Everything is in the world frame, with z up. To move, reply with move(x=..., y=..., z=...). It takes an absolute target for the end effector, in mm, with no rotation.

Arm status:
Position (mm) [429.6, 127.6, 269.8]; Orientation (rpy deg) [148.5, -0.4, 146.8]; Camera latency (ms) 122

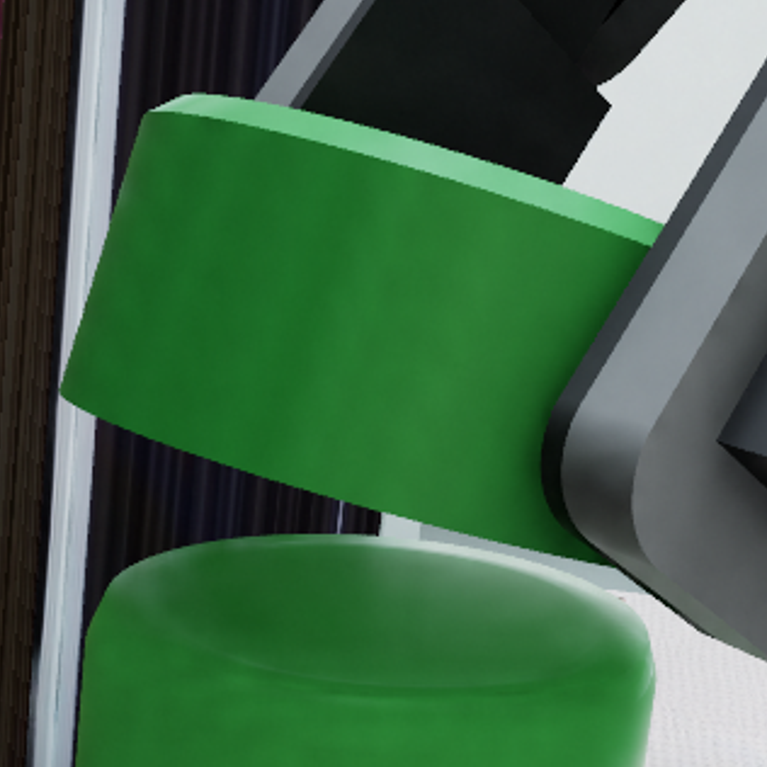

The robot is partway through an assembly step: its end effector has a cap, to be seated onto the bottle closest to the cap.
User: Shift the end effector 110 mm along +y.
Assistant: move(x=429.6, y=237.6, z=269.8)
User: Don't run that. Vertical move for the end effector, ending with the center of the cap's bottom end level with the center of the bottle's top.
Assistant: move(x=429.6, y=127.6, z=261.8)
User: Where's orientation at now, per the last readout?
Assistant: [148.5, -0.4, 146.8]
